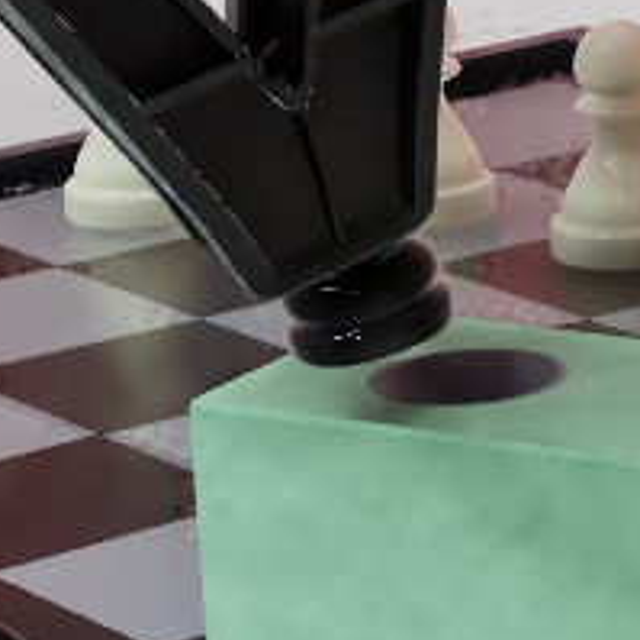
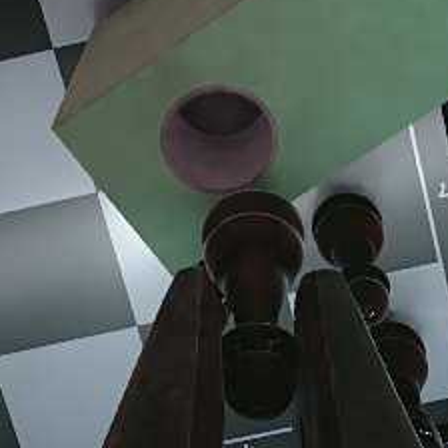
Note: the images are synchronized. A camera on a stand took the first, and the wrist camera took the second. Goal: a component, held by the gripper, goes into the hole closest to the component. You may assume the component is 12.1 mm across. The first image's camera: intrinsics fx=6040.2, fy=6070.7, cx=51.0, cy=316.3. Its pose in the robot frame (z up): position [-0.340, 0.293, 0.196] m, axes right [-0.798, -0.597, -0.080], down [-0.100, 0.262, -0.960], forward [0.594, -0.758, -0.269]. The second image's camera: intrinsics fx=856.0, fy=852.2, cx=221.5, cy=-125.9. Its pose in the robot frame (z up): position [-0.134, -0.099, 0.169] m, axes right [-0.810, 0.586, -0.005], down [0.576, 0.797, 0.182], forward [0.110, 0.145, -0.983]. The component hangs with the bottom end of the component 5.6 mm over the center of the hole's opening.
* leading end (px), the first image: (375, 334)
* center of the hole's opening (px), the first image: (467, 377)
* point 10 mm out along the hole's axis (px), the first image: (459, 244)
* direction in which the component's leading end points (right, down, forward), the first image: [0.28, 0.90, 0.32]
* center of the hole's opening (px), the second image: (219, 140)
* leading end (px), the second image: (252, 227)
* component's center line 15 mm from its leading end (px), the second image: (257, 338)
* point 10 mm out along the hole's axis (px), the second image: (218, 183)
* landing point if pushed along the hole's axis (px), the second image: (251, 201)
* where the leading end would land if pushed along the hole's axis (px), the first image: (380, 408)
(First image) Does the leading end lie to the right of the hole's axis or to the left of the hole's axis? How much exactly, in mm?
left, 6.4 mm
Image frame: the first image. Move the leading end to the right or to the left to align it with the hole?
right
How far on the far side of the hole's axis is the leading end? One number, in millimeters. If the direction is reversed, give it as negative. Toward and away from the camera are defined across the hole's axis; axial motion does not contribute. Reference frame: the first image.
-6.6
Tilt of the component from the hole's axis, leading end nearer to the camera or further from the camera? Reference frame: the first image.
further
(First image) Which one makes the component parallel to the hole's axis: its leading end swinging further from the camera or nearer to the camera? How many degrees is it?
nearer, 4°
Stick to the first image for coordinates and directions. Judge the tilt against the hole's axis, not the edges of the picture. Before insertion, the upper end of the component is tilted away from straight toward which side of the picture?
Left
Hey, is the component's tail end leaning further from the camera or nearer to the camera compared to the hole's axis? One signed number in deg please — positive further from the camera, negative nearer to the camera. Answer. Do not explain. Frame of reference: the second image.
12
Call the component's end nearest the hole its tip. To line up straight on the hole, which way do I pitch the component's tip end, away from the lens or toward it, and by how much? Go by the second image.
Away from the lens, 12°
